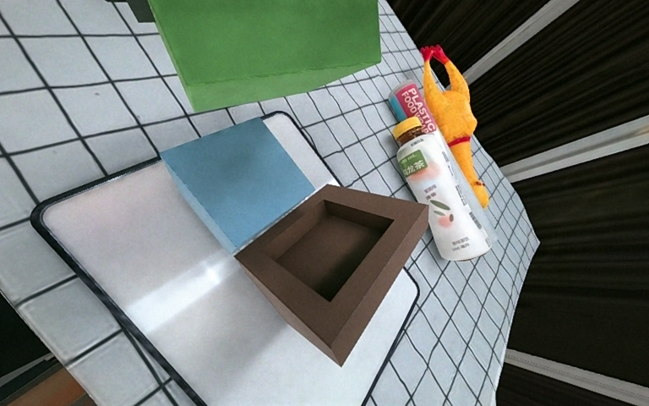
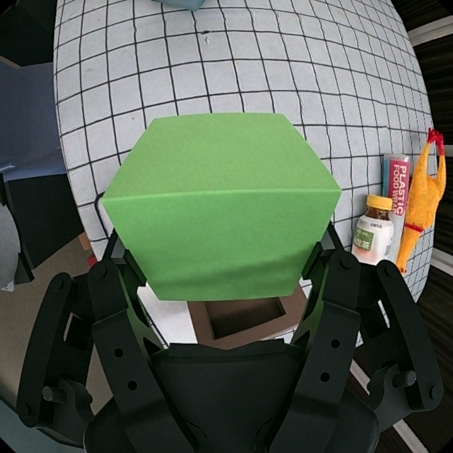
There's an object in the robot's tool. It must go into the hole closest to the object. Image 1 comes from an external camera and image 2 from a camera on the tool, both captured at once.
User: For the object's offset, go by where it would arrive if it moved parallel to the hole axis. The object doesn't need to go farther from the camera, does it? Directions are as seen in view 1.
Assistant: Yes, it does.
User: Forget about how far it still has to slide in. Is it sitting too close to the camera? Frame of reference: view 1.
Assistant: Yes
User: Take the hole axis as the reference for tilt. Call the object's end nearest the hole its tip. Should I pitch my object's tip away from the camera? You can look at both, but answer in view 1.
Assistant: Yes.
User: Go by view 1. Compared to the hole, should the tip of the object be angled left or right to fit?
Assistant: Right.
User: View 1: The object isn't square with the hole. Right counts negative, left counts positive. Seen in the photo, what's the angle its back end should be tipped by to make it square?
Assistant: 4°
